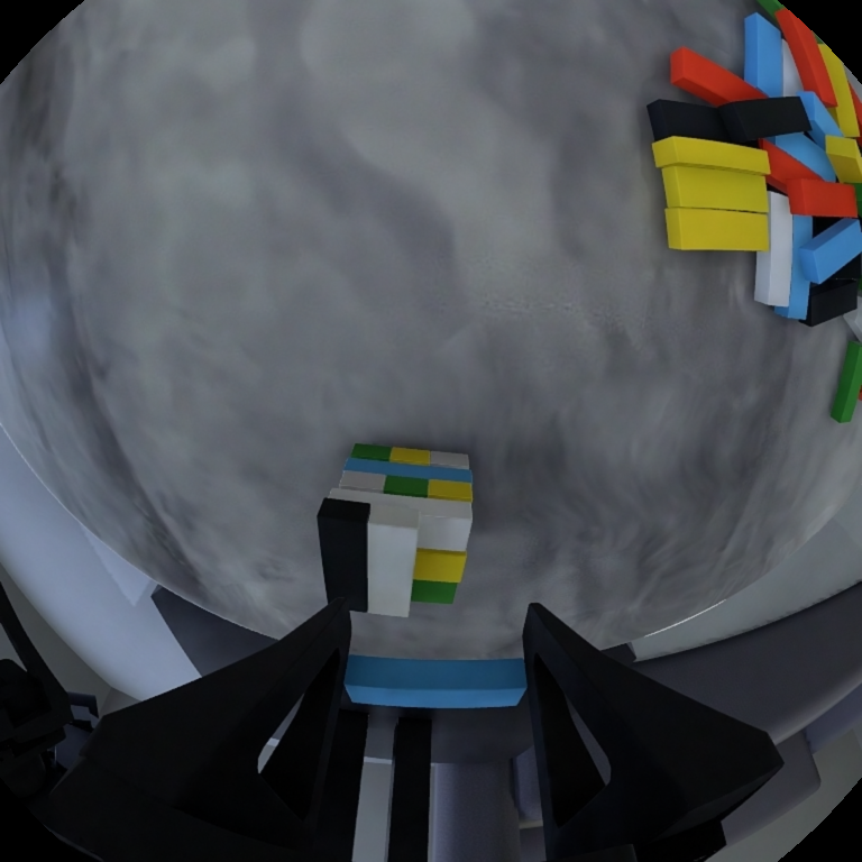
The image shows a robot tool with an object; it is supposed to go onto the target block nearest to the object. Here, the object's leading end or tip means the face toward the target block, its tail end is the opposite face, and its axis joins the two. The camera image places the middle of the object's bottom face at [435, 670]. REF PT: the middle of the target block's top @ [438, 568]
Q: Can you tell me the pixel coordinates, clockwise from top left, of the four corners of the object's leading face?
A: [348, 653], [524, 657], [514, 678], [356, 675]

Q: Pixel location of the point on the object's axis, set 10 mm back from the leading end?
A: [435, 699]

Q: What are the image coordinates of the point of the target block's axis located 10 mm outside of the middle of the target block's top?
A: [438, 588]

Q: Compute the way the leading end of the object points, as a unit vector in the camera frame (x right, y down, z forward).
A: [0.02, -0.49, 0.87]

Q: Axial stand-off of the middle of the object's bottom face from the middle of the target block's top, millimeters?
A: 45 mm

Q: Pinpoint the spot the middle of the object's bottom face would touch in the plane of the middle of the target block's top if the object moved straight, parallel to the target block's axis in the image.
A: [437, 565]

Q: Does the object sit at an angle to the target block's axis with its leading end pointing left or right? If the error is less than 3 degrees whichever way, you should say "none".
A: none

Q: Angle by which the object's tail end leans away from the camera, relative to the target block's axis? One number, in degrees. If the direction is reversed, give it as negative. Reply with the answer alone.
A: 1.2

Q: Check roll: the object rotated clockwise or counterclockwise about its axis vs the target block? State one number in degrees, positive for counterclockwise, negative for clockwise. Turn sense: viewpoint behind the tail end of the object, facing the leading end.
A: 4.3

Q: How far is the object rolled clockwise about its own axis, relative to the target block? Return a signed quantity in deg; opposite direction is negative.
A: -4.3

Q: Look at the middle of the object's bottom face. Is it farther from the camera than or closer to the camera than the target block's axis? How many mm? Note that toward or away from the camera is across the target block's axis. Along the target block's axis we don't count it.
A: 2 mm closer

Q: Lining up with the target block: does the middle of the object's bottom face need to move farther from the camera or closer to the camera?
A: farther
